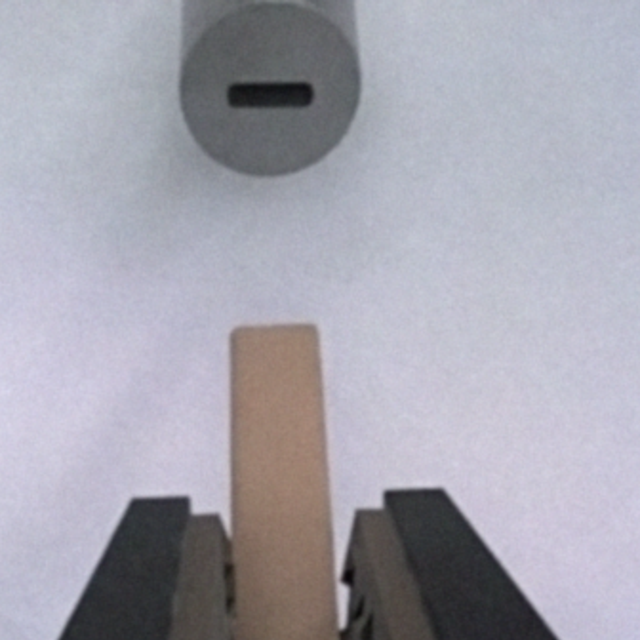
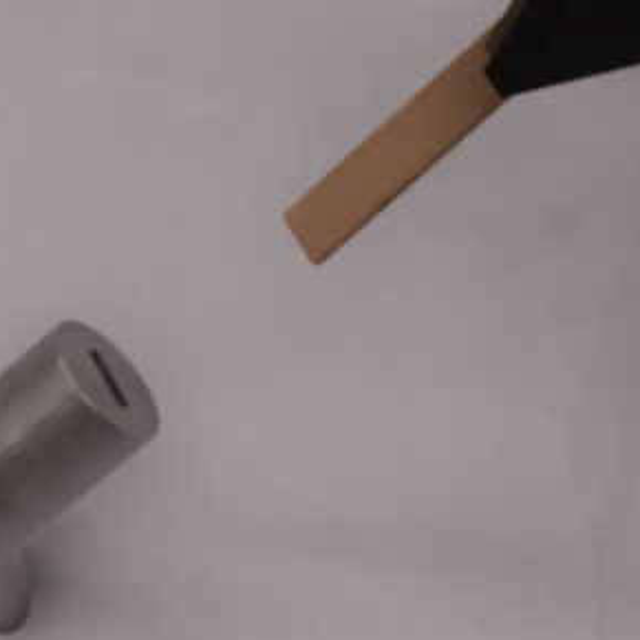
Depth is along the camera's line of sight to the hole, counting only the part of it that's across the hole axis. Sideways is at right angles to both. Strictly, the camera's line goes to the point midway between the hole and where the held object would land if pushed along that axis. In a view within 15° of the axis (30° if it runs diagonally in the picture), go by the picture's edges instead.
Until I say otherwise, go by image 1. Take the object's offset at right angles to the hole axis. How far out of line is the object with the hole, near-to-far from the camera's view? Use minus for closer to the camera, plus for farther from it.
+5 mm
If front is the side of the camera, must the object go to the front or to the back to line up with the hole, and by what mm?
To the front, 5 mm.
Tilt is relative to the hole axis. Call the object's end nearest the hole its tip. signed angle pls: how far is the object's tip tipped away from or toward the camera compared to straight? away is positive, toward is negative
+3°
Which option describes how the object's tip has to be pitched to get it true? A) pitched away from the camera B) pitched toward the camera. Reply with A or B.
B
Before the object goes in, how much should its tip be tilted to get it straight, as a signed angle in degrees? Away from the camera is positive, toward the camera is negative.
-3°
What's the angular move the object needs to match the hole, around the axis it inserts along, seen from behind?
2 degrees clockwise
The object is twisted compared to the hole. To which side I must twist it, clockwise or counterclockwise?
Clockwise
